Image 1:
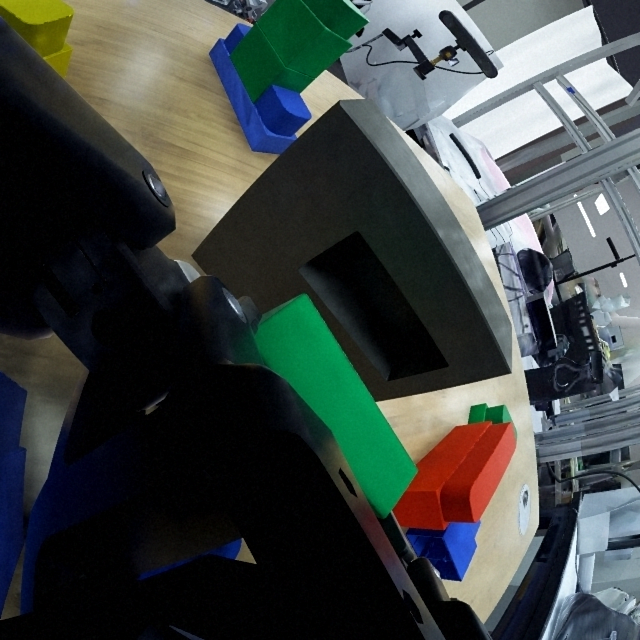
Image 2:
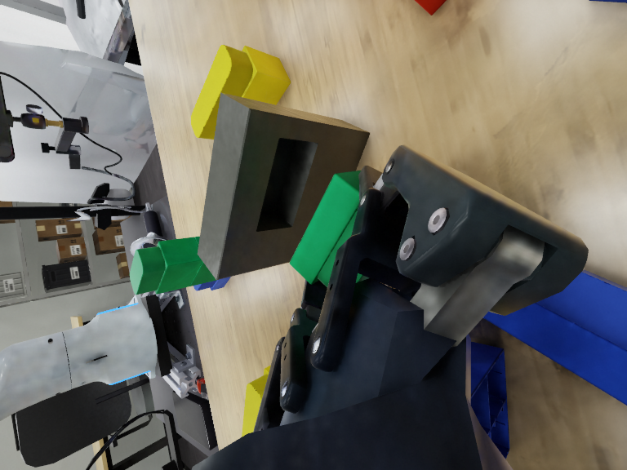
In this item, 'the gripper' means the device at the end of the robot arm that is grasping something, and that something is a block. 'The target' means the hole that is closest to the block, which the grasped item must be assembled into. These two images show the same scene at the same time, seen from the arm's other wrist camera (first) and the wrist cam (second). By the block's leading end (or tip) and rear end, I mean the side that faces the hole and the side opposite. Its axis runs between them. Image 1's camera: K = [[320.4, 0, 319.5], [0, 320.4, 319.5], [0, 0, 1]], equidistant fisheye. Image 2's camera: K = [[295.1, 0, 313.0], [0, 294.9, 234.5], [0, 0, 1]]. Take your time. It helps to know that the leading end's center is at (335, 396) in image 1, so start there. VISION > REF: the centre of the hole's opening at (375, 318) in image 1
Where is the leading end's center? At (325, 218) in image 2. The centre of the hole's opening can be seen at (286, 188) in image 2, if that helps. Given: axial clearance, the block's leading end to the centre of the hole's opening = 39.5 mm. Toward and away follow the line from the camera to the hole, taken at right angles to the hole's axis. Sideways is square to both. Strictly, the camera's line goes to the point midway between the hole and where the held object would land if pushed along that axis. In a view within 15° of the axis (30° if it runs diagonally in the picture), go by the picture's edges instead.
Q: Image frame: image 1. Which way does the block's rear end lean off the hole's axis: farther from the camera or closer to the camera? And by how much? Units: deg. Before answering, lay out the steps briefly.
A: If it were straight, the block would be seen about 58° from end-on
It's seen about 62° from end-on
Its rear end leans 62 - 58 = 4° farther from the camera, so its leading end points closer to the camera
Answer: farther, 4°
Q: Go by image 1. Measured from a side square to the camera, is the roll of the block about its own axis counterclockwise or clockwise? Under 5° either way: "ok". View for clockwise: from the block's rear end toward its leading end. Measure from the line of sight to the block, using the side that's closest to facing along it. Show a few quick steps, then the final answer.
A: Across its leading end, its midline runs from (275, 307) to (383, 465)
Square to the camera, that would run from (261, 325) to (410, 464)
So it's rolled about 26° clockwise
Answer: clockwise
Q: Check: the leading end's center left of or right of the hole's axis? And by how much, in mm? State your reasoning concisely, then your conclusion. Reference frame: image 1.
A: Leading end at (335, 396), hole at (375, 318)
Gap along the axis ≈ 39.5 mm
Pushed straight in, it lands at (376, 317)
Its miss has a component of 1.1 px right
Scale that way ≈ 2.63 px/mm
Offset = 1.1 / 2.63 = 0.4 mm
Answer: right, 0.4 mm
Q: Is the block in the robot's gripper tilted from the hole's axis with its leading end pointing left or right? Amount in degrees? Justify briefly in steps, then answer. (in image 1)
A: Leading end at (335, 396)
10 mm back along its center line: (313, 418)
If it were straight, that would be at (320, 422)
The difference has a component of 7.9 px left
At about 3.55 px/mm, that's 7.9 / 3.55 = 2.2 mm
Its rear end leans asin(2.2 / 10) = 13° that way, so its leading end points right
Answer: right, 13°
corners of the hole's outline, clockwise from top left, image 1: (296, 268), (357, 230), (449, 366), (386, 381)
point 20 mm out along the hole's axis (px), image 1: (356, 353)
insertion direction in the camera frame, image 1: [0.43, -0.60, 0.68]
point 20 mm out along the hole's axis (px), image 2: (305, 202)
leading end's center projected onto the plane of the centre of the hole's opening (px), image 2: (285, 188)
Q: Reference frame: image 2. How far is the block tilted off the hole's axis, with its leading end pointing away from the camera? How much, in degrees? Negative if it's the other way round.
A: -13
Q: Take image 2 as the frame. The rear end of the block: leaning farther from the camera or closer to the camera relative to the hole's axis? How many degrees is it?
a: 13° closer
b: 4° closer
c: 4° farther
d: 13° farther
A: d
